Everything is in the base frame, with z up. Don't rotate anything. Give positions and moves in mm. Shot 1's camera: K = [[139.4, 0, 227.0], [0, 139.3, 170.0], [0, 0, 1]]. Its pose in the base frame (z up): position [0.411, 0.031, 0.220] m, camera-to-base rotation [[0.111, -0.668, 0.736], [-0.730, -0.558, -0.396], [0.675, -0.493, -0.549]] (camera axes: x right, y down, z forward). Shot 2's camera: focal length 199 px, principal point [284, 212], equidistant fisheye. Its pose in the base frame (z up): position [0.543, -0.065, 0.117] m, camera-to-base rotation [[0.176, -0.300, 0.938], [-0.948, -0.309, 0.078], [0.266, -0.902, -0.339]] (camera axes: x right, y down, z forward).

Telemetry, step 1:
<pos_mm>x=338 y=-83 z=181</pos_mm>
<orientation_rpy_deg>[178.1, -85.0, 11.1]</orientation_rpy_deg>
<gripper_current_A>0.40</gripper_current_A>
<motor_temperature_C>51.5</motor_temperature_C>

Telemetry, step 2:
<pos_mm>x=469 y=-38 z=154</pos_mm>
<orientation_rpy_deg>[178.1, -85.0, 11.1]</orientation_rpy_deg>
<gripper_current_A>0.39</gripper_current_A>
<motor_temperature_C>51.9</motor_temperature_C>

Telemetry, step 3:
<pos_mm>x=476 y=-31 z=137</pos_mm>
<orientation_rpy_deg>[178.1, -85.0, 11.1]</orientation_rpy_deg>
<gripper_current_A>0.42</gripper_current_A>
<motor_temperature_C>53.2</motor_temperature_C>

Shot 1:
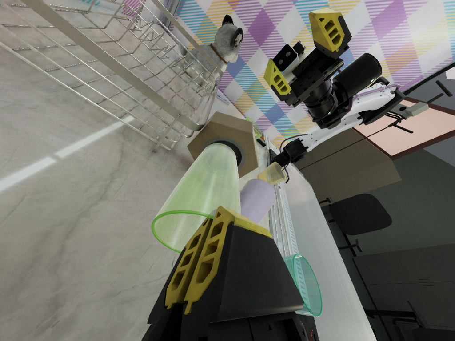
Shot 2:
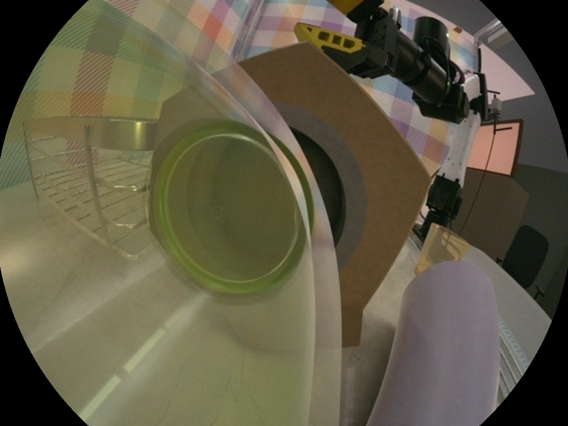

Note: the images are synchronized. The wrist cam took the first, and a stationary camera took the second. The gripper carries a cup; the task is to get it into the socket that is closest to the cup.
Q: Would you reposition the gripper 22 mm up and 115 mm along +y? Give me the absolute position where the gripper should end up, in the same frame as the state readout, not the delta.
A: x=476 y=84 z=159
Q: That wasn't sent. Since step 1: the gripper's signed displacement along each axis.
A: x=138 y=52 z=-44
